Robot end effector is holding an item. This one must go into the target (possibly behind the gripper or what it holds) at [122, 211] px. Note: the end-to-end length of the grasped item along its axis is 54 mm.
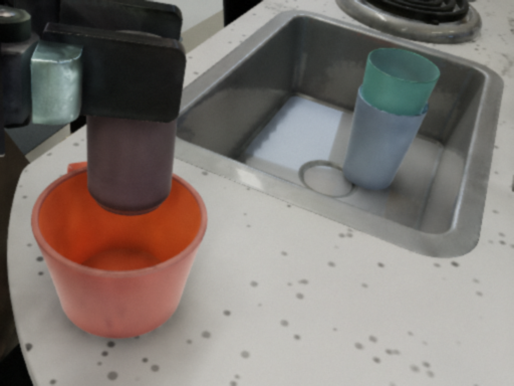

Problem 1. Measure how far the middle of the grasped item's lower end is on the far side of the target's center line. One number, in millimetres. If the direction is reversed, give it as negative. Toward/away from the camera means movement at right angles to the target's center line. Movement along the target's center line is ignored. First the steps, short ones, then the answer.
Leading end at (129, 194), target at (122, 211)
Gap along the axis ≈ 3.3 mm
Pushed straight in, it lands at (129, 201)
Its miss has a component of 9.9 px to the far side
Scale that way ≈ 1.9 px/mm
Offset = 9.9 / 1.9 = 5.2 mm
Answer: 5.2

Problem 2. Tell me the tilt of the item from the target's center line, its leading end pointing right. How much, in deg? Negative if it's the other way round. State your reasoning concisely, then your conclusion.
Leading end at (129, 194)
20 mm back along its center line: (131, 145)
If it were straight, that would be at (130, 146)
The difference has a component of 1.3 px right
At about 3.16 px/mm, that's 1.3 / 3.16 = 0.4 mm
Its tail end leans asin(0.4 / 20) = 1° that way, so its leading end points left
Answer: -1

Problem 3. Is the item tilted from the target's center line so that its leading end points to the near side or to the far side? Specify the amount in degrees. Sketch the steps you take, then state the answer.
If it were straight, the item would be seen about 50° from end-on
It's seen about 53° from end-on
Its tail end leans 53 - 50 = 3° to the far side, so its leading end points to the near side
Answer: near side, 3 deg

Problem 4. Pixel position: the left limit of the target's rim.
(38, 211)

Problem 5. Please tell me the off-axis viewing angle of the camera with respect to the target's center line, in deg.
49 deg

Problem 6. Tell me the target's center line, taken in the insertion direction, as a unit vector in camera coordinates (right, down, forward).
[-0.15, 0.77, 0.62]

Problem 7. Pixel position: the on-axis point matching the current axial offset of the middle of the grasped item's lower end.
(122, 204)
